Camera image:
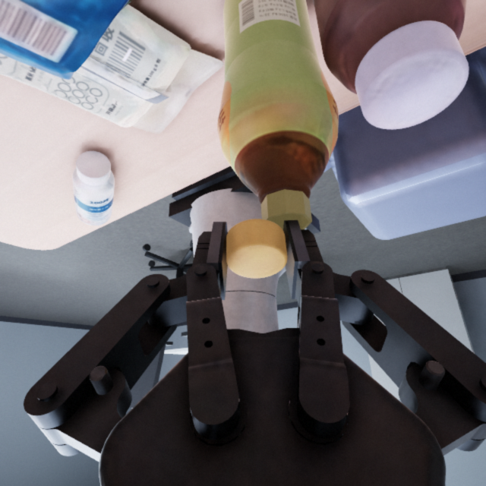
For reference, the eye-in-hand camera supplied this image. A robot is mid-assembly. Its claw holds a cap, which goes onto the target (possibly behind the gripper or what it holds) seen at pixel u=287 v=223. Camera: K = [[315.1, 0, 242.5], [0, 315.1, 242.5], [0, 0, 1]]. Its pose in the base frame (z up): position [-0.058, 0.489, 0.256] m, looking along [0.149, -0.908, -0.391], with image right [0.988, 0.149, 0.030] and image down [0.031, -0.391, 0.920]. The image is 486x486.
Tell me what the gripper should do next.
Tilt the cap's tail end 16° further from the camera, pivoting on its leading end. Shift the cap 17 mm to the right and 3 mm nearer to the camera. Then slide it straight on.

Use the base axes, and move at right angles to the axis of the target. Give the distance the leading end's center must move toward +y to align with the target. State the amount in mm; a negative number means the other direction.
+8

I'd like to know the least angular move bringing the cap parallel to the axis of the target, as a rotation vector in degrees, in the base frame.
[16, 3, 0]

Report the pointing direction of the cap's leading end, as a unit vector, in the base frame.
[0.05, -0.27, -0.96]

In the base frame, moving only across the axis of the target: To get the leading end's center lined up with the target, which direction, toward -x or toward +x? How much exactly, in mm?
+x, 16 mm

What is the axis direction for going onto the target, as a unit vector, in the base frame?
[0.00, 0.00, -1.00]

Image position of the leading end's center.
(255, 237)

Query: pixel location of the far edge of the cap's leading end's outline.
(257, 255)

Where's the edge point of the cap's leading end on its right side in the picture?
(284, 235)

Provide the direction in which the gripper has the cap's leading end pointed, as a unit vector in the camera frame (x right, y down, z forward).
[-0.02, -0.78, 0.63]

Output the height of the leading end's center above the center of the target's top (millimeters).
5 mm

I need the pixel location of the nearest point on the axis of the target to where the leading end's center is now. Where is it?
(287, 232)

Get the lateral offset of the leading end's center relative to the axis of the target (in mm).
17 mm
